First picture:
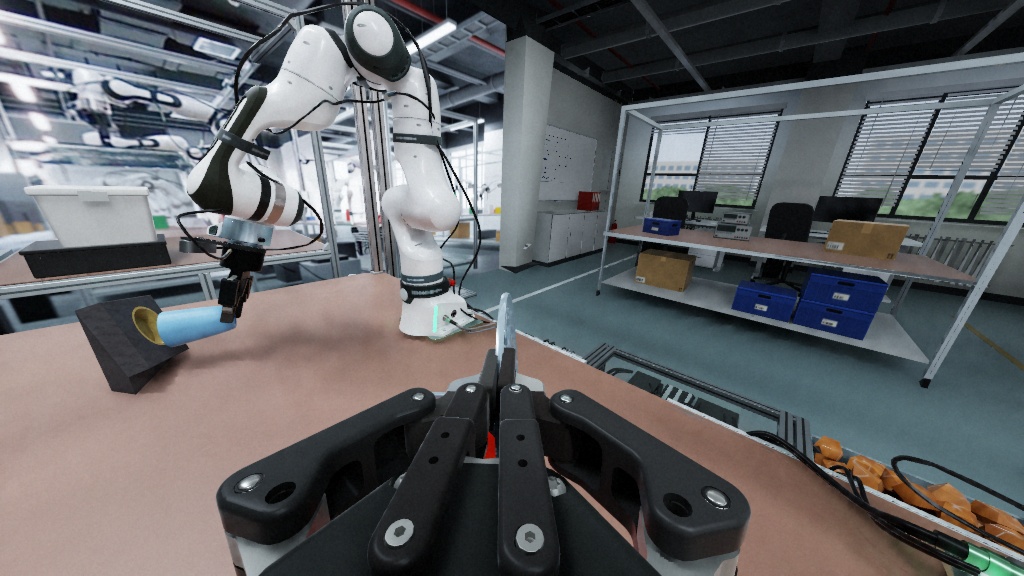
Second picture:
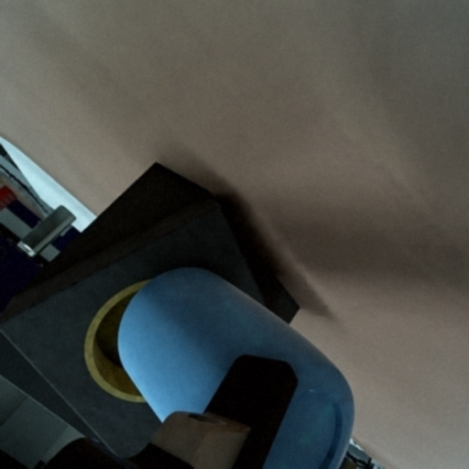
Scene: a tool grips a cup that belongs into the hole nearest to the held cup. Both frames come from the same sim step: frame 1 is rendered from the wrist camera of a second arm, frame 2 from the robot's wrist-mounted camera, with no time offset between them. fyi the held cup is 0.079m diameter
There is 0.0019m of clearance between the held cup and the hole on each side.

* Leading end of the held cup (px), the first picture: (167, 329)
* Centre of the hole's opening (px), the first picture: (152, 325)
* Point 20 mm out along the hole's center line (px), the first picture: (164, 321)
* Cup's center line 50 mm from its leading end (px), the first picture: (198, 323)
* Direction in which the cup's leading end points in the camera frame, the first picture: [-0.85, 0.21, -0.48]
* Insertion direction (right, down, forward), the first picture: [-0.82, 0.42, -0.38]
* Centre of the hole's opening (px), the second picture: (161, 342)
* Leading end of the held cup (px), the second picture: (183, 329)
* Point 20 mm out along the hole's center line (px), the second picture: (165, 361)
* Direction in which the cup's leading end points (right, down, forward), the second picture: [-0.50, -0.10, 0.86]
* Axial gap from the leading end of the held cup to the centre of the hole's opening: 13 mm
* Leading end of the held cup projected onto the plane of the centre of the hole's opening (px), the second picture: (180, 319)
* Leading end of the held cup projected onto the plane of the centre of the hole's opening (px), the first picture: (160, 332)

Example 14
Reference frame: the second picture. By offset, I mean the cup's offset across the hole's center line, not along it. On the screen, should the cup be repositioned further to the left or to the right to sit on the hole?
It should be repositioned further to the left.

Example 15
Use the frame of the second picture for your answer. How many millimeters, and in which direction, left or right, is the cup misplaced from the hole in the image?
16 mm, right

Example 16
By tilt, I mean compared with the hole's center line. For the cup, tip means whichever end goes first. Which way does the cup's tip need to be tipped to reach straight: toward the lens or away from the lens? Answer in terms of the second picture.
Toward the lens, by 7°.

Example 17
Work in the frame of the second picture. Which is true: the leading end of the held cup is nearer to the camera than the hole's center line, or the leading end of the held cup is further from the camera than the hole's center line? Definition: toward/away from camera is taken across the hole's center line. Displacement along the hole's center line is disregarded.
Nearer

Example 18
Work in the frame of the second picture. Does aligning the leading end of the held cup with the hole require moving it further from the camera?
Yes

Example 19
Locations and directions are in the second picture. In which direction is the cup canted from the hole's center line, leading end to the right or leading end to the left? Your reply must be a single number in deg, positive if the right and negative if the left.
-12

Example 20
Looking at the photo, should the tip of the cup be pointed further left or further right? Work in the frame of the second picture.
It should be pointed further right.
